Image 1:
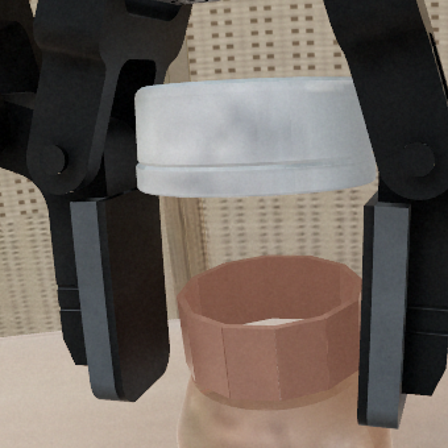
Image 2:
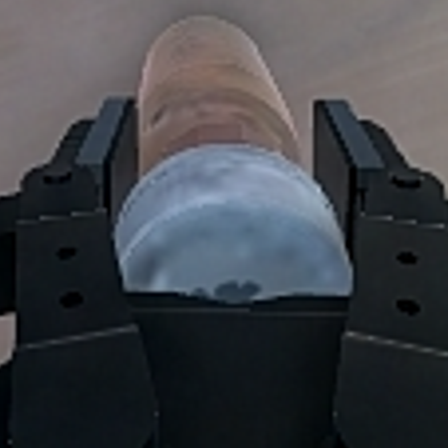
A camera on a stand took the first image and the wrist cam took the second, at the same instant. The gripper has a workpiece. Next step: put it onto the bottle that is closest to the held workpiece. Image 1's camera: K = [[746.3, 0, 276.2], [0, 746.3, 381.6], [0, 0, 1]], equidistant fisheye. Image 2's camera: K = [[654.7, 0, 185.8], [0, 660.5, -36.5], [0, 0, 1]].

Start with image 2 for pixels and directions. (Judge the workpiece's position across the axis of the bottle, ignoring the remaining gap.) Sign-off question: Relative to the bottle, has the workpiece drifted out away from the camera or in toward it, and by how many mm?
In toward the camera, 3.2 mm
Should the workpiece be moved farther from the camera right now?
Yes
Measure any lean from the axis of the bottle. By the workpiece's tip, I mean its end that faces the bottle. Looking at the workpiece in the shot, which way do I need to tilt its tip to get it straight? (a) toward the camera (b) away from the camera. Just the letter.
b
